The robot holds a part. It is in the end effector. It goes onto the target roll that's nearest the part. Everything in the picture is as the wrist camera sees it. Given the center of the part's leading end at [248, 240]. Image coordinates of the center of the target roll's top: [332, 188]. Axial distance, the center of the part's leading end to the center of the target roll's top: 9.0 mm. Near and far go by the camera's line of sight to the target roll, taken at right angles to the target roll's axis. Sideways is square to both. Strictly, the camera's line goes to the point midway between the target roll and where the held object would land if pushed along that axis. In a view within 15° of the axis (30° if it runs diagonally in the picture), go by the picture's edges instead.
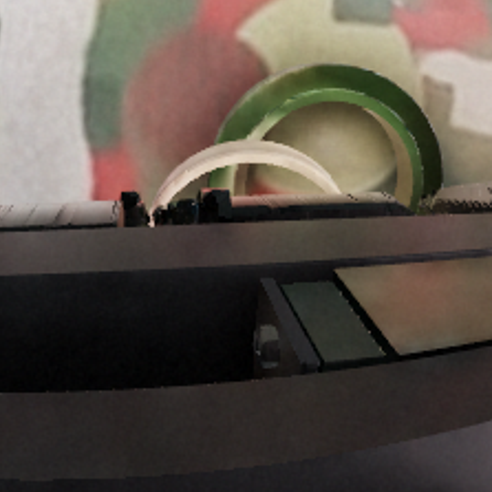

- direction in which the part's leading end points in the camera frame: [0.03, -0.39, 0.92]
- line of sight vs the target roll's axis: 18.8 deg
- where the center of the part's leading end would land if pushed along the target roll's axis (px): [247, 228]
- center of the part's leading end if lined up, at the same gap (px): [339, 197]
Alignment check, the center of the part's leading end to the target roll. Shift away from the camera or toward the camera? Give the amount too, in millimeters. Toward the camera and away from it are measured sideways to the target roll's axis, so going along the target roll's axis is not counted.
0.4 mm toward
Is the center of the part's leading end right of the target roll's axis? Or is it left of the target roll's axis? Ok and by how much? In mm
24.1 mm left
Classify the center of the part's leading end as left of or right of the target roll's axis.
left
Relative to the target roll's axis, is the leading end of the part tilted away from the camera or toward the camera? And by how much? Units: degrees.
3.5 deg toward
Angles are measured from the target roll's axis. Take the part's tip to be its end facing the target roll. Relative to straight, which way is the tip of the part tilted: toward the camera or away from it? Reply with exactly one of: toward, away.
toward
